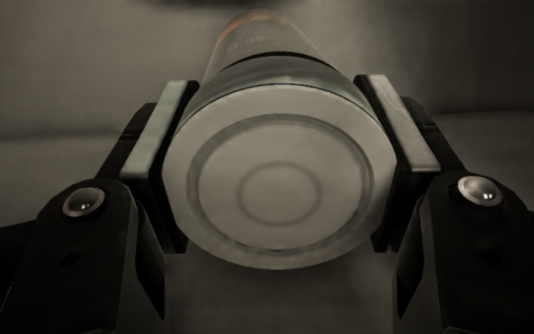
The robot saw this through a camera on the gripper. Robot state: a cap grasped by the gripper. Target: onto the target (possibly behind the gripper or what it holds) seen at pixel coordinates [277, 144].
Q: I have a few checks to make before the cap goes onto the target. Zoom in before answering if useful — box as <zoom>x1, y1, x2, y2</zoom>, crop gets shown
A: <zoom>120, 0, 430, 310</zoom>
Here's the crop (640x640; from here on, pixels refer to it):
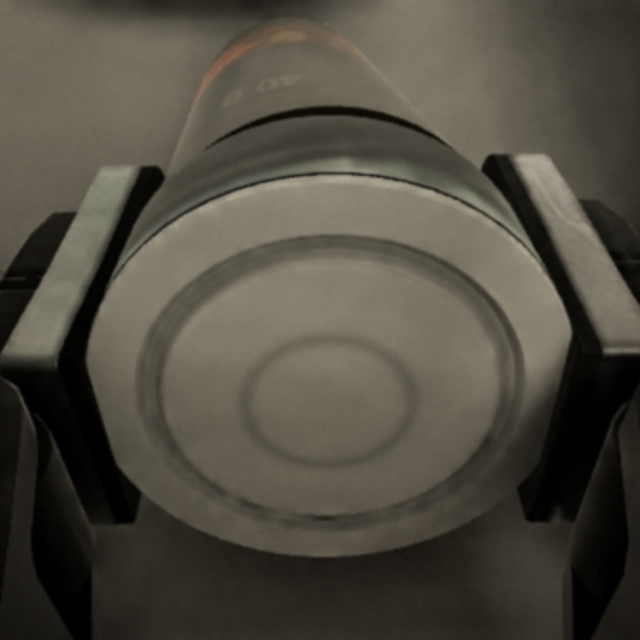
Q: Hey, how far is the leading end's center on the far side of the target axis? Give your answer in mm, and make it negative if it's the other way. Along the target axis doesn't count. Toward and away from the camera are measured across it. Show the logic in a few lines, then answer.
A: Leading end at (325, 320), target at (325, 299)
Gap along the axis ≈ 6.7 mm
Pushed straight on, it lands at (319, 290)
Its miss has a component of 9.5 px toward the camera
Scale that way ≈ 8.31 px/mm
Offset = 9.5 / 8.31 = 1.1 mm
So: -1.1
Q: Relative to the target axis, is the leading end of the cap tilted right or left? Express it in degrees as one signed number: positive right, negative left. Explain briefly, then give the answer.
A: Leading end at (325, 320)
10 mm back along its center line: (327, 385)
If it were straight, that would be at (335, 376)
The difference has a component of 8.9 px left
At about 11.56 px/mm, that's 8.9 / 11.56 = 0.8 mm
Its rear end leans asin(0.8 / 10) = 5° that way, so its leading end points right
So: 5
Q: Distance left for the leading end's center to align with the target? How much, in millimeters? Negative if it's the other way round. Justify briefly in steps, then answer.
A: Leading end at (325, 320), target at (325, 299)
Gap along the axis ≈ 6.7 mm
Pushed straight on, it lands at (319, 290)
Its miss has a component of 4.4 px left
Scale that way ≈ 9.31 px/mm
Offset = 4.4 / 9.31 = 0.5 mm
So: -0.5
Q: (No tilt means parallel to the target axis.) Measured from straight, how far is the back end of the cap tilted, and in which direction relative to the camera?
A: 5°, away from the camera
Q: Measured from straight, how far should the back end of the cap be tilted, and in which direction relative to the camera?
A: 5°, toward the camera
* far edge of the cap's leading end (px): (352, 462)
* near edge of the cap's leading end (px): (285, 118)
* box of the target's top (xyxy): [138, 104, 510, 446]
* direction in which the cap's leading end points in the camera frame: [0.00, -0.59, 0.80]
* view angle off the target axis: 27°
